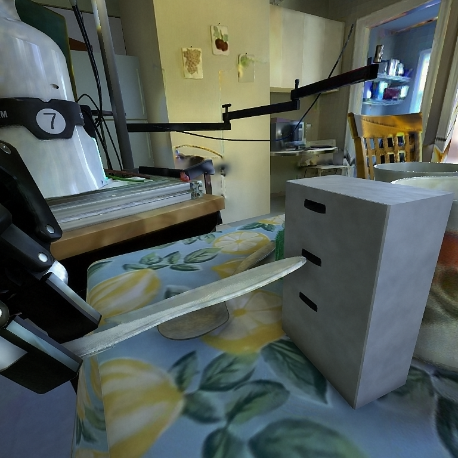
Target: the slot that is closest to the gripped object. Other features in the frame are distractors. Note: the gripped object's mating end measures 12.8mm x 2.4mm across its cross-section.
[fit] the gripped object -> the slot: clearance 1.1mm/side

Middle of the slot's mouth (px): (310, 257)
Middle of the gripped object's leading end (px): (305, 258)
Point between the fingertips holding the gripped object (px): (75, 352)
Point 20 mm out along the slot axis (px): (279, 265)
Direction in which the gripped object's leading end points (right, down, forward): [0.93, -0.35, 0.06]
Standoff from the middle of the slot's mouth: 0.4 cm
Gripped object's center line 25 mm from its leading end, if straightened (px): (264, 268)
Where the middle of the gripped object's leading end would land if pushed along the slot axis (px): (312, 256)
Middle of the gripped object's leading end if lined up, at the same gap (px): (304, 259)
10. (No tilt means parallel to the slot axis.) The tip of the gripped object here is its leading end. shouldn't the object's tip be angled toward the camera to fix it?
no
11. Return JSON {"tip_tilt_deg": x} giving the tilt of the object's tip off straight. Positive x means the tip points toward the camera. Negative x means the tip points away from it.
{"tip_tilt_deg": 18}
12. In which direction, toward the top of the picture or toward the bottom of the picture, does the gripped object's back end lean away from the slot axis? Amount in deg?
Down, 7 degrees
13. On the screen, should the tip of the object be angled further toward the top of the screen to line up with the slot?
No
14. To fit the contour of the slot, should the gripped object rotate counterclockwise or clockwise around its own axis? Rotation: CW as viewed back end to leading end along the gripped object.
Counterclockwise
